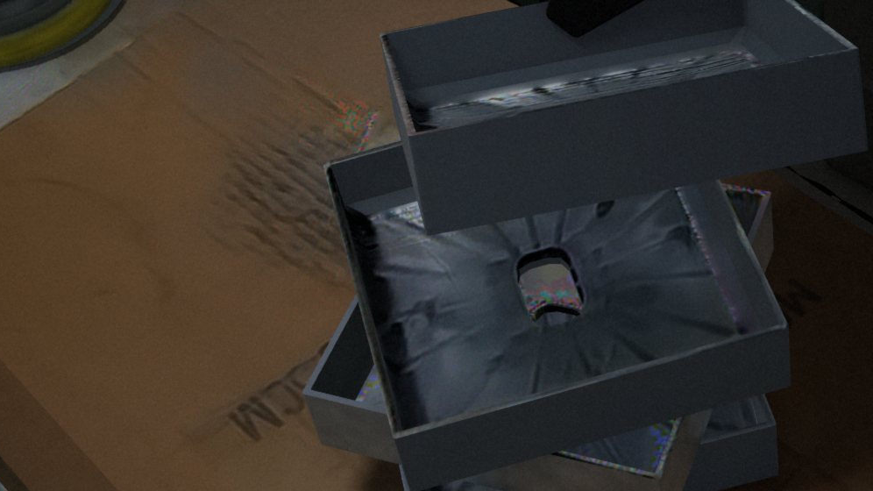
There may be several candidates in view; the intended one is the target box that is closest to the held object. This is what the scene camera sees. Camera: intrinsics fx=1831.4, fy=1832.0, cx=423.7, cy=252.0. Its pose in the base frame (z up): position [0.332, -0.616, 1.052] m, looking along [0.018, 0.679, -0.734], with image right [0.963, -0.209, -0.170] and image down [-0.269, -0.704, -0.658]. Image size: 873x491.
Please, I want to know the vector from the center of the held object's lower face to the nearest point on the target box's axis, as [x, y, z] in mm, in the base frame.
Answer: [-27.7, 3.5, 0.0]
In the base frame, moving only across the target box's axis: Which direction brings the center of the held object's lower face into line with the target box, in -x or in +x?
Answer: -x
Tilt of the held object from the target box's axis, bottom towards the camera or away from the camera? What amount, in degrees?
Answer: Towards, 27.1°
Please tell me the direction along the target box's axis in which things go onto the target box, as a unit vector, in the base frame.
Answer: [0.00, 0.00, -1.00]
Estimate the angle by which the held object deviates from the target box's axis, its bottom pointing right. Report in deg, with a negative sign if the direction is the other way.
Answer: 0.2
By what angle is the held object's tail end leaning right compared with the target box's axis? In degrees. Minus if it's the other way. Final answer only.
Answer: -0.2
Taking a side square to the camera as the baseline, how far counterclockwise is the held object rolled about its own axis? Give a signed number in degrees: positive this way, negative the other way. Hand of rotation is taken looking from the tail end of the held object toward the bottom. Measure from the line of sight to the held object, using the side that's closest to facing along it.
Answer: 7.8
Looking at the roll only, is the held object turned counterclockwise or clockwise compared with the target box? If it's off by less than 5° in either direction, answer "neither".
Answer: neither
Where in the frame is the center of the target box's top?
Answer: (539, 239)
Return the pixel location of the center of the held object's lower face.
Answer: (608, 133)
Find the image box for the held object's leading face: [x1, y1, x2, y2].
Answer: [395, 46, 869, 240]
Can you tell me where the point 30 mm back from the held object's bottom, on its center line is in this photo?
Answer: (594, 44)
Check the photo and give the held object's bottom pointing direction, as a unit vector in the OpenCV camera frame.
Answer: [0.18, 0.92, 0.35]
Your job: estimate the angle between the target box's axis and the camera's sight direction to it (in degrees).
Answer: 42.4°
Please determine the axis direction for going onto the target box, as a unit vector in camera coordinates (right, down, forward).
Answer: [0.17, 0.66, 0.73]
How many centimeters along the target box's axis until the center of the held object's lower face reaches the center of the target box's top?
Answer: 4.42 cm
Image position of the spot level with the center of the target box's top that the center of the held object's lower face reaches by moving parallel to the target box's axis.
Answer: (620, 224)
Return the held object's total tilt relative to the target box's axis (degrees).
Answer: 27.1°
